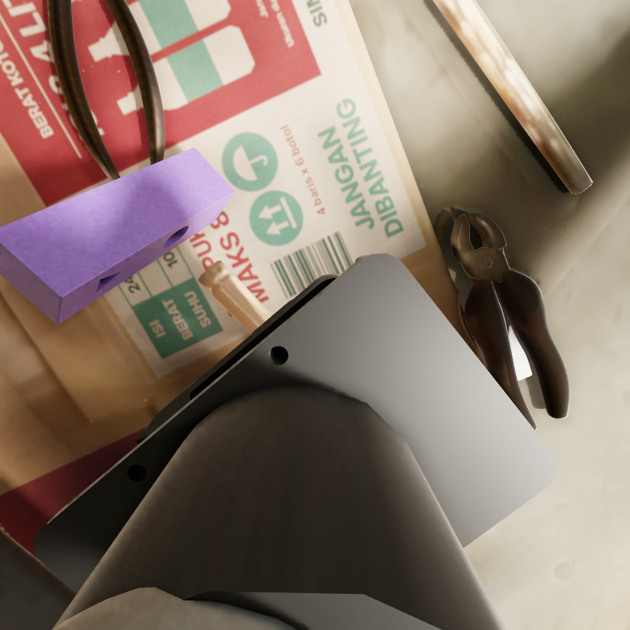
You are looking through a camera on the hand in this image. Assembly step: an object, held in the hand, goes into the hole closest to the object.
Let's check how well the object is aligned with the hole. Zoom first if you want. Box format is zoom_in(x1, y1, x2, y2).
zoom_in(130, 170, 300, 340)
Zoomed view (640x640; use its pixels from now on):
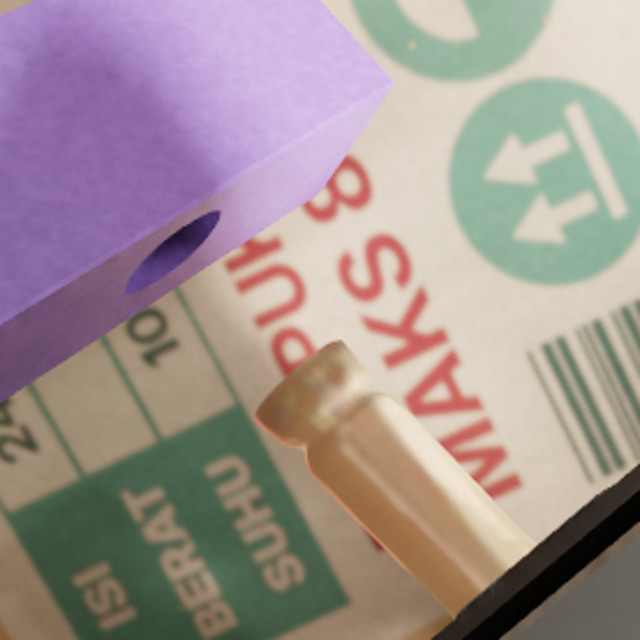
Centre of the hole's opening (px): (173, 252)
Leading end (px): (294, 376)
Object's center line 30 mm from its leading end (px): (459, 544)
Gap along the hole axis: 21.4 mm
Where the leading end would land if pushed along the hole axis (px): (169, 248)
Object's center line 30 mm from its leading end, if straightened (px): (460, 544)

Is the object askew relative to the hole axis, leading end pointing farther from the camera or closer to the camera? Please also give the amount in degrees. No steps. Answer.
Closer, 0.2°

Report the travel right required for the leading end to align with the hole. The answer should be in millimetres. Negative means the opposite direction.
+0.1
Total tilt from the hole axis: 0.3°
